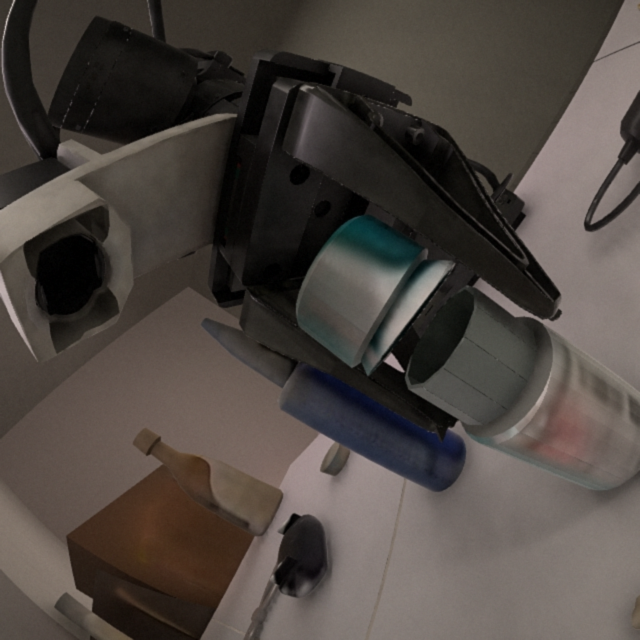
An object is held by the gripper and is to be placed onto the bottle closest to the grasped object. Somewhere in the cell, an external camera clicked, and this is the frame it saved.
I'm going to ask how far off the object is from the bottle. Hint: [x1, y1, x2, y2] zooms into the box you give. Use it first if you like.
[290, 220, 550, 480]
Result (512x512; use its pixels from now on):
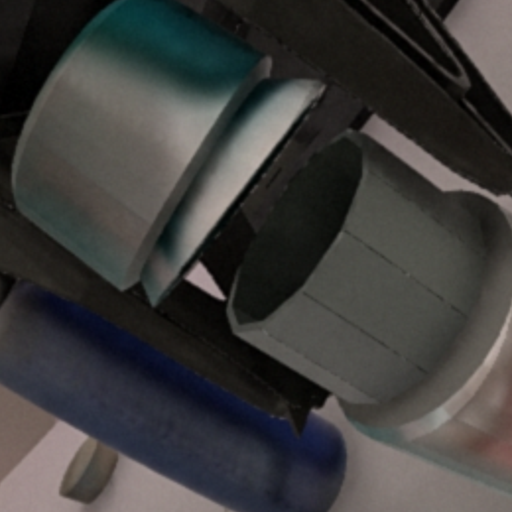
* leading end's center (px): (246, 193)
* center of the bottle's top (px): (294, 229)
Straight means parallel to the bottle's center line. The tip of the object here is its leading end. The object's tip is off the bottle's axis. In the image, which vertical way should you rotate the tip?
Up
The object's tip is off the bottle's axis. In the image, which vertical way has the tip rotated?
Down
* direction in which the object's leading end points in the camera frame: [0.75, 0.62, -0.25]
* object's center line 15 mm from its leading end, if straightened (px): (147, 130)
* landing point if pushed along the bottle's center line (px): (294, 225)
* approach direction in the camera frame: [0.85, 0.52, -0.01]
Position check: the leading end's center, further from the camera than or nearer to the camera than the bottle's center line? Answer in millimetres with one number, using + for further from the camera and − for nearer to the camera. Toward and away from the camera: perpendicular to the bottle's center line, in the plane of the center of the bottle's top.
1
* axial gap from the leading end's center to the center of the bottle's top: 8 mm
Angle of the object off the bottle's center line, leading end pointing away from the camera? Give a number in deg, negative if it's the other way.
-15
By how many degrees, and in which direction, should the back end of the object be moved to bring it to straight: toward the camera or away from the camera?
15°, toward the camera
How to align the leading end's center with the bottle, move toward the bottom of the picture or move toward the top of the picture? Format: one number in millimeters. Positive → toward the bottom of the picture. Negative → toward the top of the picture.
0
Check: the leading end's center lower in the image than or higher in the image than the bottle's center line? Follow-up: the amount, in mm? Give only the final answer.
0 mm
